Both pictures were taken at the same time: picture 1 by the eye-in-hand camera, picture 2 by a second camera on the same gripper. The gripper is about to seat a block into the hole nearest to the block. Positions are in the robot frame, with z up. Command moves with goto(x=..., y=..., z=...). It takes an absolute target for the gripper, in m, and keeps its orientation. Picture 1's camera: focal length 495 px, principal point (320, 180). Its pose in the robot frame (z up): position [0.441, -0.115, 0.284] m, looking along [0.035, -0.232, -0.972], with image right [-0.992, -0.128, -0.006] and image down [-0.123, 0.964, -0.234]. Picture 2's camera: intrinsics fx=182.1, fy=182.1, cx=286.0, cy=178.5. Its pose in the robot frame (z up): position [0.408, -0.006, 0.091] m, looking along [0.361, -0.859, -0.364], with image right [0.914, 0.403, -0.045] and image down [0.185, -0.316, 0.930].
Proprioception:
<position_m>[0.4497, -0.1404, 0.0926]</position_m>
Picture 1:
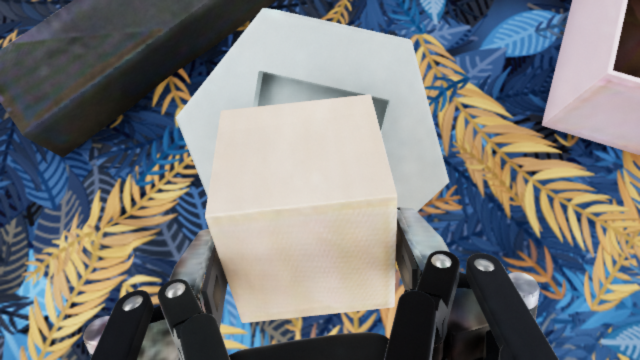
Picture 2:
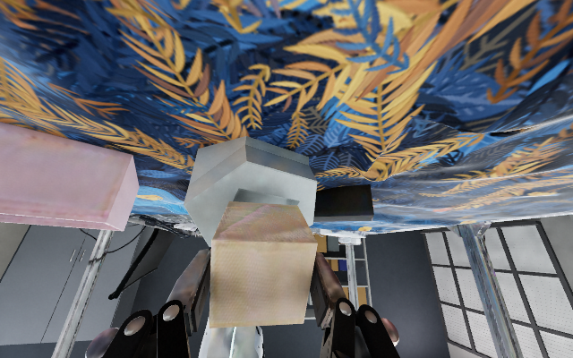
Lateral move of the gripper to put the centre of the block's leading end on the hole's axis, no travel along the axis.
goto(x=0.4495, y=-0.1403, z=0.0925)
